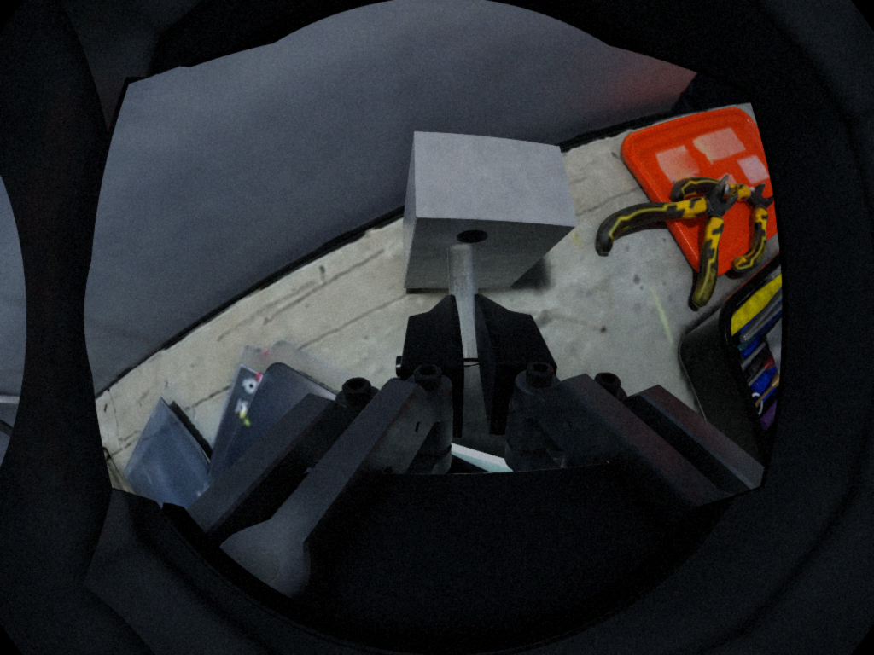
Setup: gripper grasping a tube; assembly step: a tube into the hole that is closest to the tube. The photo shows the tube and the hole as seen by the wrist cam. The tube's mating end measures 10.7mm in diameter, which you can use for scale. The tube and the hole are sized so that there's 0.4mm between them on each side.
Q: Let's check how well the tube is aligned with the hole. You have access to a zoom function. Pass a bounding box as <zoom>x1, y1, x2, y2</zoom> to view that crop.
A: <zoom>380, 200, 520, 340</zoom>
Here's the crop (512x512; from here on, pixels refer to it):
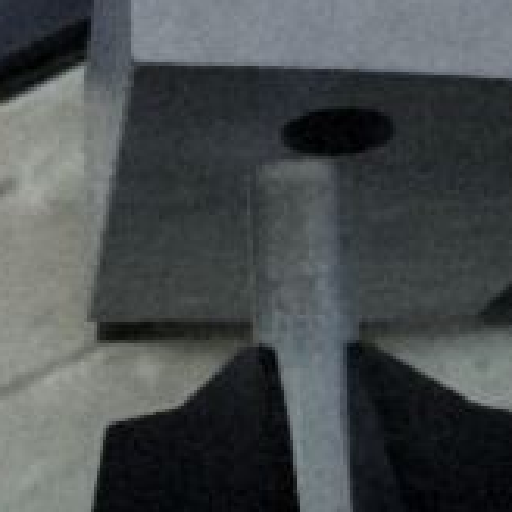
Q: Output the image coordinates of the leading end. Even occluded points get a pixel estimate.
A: [297, 177]
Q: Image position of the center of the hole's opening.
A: [338, 132]
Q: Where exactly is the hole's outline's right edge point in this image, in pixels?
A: [396, 129]
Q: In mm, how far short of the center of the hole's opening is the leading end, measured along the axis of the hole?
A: 1.1 mm
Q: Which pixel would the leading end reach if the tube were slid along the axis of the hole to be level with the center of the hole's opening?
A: [296, 167]
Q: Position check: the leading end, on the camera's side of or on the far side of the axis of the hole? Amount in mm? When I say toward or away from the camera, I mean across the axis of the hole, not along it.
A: Far side, 8.0 mm
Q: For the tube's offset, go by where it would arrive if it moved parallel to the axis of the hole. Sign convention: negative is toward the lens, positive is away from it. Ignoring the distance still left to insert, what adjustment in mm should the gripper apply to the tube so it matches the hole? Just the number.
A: -8.0
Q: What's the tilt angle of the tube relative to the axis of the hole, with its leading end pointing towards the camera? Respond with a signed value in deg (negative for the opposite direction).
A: -6
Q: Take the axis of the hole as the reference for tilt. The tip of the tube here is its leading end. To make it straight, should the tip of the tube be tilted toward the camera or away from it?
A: The tip should be tilted 6° toward the camera.
